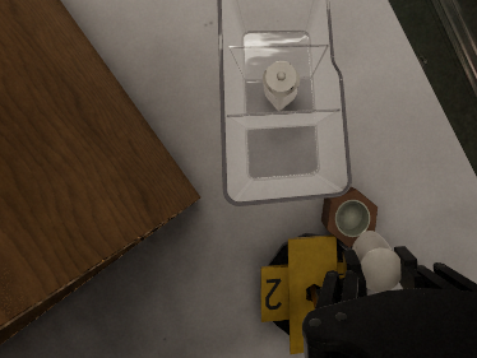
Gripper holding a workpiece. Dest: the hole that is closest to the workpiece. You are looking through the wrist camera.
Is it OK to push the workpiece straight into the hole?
Not yet. Tilt the workpiece's back end 4° right and 8° toward the top of the picture, pivoting on its leading end. Move the workpiece 6.7 mm left and 15.5 mm toward the top of the picture. Then push it straight in.
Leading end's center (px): [370, 248]
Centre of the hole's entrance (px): [352, 218]
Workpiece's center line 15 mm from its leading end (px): [376, 260]
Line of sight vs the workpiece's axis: 29°
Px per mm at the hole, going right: 1.3

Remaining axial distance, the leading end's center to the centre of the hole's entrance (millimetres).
Hard to tell at this size: probably 5 to 29 mm. A closer look would help.
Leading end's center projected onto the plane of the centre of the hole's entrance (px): [362, 240]
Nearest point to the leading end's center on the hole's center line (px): [359, 224]
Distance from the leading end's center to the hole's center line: 16.9 mm
